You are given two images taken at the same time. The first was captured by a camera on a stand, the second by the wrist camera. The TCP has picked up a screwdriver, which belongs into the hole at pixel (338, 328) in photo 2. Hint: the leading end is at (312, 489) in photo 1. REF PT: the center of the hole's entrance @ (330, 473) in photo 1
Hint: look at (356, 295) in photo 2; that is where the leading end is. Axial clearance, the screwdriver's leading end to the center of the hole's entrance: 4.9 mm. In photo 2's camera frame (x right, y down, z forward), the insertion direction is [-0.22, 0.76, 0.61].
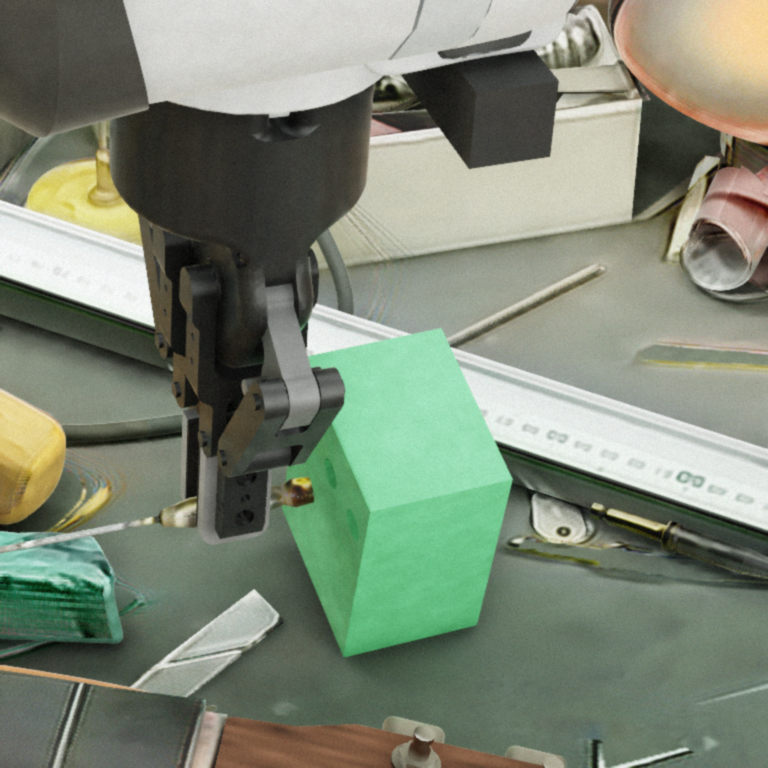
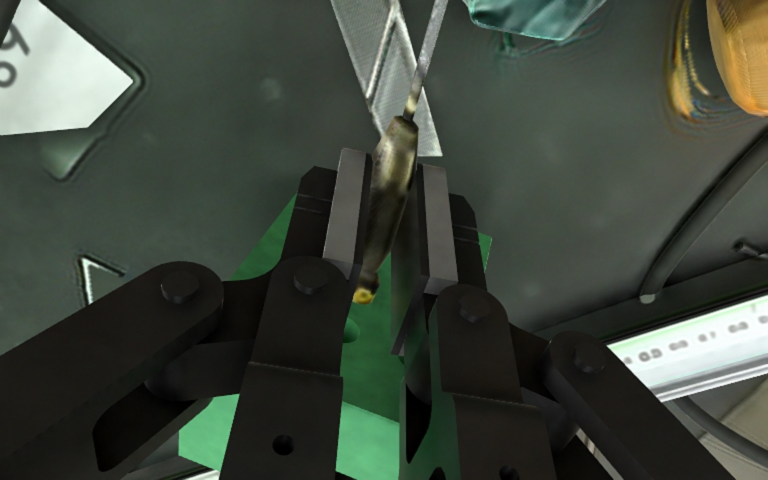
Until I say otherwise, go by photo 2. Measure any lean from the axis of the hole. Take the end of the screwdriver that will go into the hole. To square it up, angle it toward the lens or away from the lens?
Toward the lens

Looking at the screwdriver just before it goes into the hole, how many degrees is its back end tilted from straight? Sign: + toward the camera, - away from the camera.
+2°

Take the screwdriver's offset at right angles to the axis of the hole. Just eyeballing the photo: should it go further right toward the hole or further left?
It should go further left.

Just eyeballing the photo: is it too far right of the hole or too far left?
It's too far right.

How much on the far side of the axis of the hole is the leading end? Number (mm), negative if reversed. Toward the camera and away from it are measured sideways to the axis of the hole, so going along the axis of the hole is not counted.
7.8

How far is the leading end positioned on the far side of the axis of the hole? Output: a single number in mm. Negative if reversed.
7.8
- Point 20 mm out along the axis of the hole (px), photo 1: (271, 486)
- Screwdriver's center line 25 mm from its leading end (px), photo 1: (238, 503)
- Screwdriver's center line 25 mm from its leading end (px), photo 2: (378, 219)
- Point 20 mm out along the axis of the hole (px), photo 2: (354, 268)
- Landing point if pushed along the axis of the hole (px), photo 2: (352, 308)
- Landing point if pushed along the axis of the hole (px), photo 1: (327, 486)
